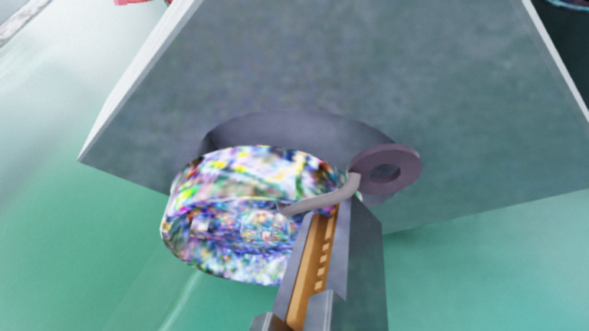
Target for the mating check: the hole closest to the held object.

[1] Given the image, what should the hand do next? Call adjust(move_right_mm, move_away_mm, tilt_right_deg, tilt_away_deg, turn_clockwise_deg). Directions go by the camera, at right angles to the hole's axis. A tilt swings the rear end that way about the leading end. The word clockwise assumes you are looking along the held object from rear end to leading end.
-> adjust(11.4, -14.8, -2, 9, 0)

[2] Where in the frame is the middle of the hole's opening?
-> [301, 175]

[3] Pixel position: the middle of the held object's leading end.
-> [268, 204]

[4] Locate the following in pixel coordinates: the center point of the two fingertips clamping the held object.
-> [341, 219]

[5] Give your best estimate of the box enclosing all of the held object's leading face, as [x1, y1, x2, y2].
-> [175, 142, 360, 244]

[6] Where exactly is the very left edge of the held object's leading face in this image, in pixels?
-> [177, 196]

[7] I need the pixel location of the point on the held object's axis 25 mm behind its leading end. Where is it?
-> [261, 263]

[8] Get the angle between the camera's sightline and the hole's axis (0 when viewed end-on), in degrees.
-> 61°

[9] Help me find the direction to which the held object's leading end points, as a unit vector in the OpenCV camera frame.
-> [0.05, -0.77, 0.63]

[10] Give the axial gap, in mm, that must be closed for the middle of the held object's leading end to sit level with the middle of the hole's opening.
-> 6.4 mm

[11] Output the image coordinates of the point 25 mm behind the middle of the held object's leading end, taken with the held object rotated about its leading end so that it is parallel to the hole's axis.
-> [259, 266]

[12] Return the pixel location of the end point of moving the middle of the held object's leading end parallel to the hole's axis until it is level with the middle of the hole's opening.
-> [270, 189]
